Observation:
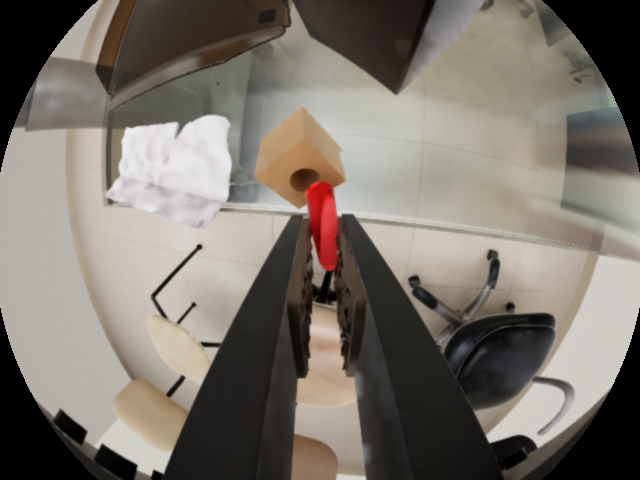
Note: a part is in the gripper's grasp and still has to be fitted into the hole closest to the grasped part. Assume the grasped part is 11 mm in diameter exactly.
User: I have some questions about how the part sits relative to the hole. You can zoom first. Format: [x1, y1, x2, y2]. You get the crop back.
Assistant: [260, 140, 400, 280]
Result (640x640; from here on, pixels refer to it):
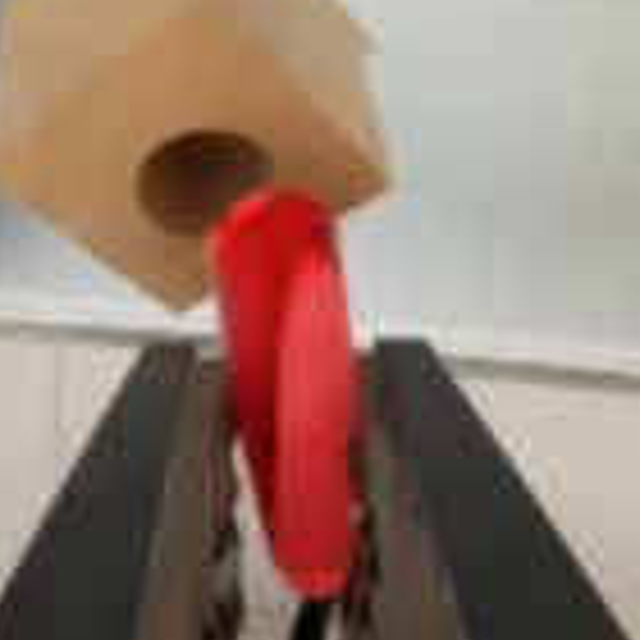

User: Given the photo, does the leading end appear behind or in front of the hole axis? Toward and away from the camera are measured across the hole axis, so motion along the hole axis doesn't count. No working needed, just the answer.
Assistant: Behind

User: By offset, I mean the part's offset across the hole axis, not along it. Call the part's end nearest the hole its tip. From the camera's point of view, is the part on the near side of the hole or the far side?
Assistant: The far side.

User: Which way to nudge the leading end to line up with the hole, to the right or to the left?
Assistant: Left

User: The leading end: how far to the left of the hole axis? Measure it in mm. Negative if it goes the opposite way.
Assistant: -5.1
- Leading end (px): (273, 241)
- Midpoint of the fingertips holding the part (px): (288, 500)
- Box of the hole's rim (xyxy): [135, 129, 280, 238]
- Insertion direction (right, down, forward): [-0.08, -0.83, 0.56]
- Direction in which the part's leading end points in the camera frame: [-0.09, -0.82, 0.57]
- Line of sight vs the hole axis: 41 deg
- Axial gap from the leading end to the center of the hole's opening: 5.3 mm
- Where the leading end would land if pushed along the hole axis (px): (268, 200)
